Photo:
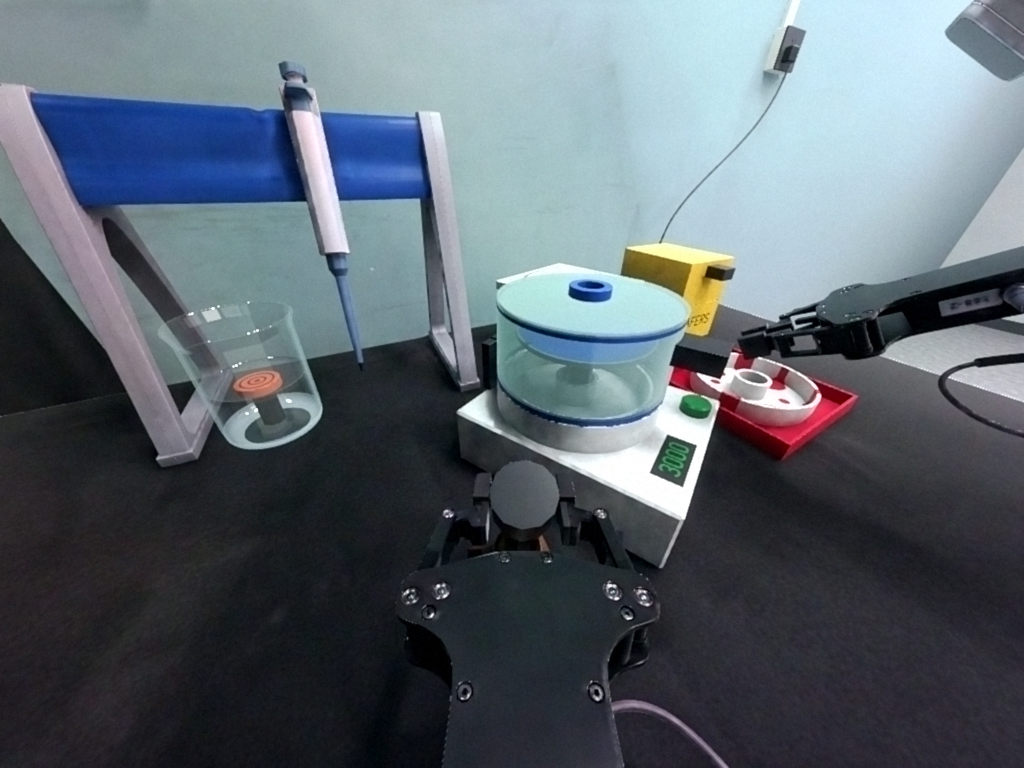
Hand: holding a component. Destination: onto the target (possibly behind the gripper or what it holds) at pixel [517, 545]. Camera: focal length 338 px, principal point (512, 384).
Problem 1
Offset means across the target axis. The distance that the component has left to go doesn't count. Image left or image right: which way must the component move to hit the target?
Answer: Image left

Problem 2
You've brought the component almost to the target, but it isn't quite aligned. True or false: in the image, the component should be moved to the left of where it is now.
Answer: True

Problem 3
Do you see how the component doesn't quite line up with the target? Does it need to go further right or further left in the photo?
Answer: It needs to go further left.

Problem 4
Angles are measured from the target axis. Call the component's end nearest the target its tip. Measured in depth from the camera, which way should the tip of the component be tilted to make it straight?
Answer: Toward the camera

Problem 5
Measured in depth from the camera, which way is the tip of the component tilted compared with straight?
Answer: Away from the camera

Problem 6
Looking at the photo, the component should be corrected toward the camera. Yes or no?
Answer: Yes
